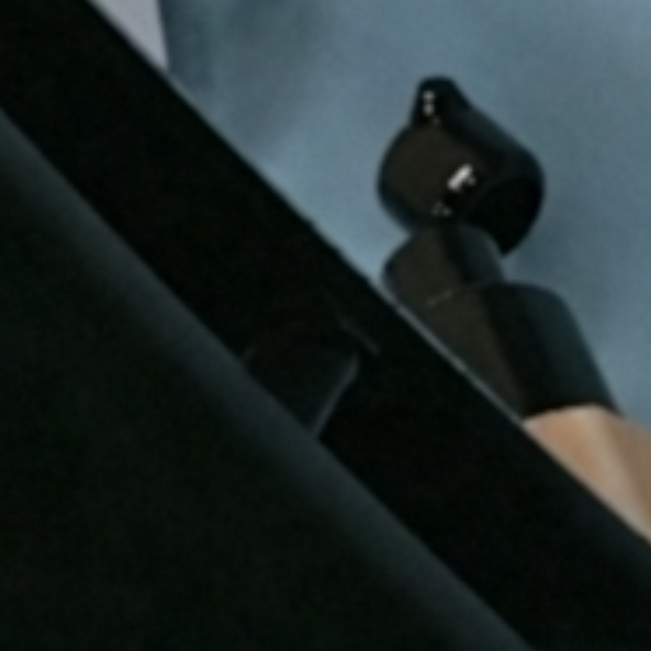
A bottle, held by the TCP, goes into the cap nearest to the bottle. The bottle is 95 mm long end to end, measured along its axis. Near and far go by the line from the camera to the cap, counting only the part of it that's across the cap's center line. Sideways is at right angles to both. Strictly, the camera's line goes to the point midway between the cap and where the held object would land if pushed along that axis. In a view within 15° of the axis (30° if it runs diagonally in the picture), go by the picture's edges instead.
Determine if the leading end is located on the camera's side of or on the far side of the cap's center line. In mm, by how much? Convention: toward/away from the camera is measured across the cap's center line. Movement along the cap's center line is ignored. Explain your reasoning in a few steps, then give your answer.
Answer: Leading end at (437, 267), cap at (499, 222)
Gap along the axis ≈ 4.5 mm
Pushed straight in, it lands at (408, 239)
Its miss has a component of 55.4 px towards the camera
Scale that way ≈ 5.75 px/mm
Offset = 55.4 / 5.75 = 9.6 mm
Final answer: camera's side, 9.6 mm
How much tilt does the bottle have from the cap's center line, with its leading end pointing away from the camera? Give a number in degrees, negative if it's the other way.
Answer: 9
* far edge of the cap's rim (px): (520, 242)
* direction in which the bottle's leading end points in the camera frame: [-0.33, -0.65, 0.68]
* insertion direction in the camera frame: [-0.64, -0.52, 0.56]
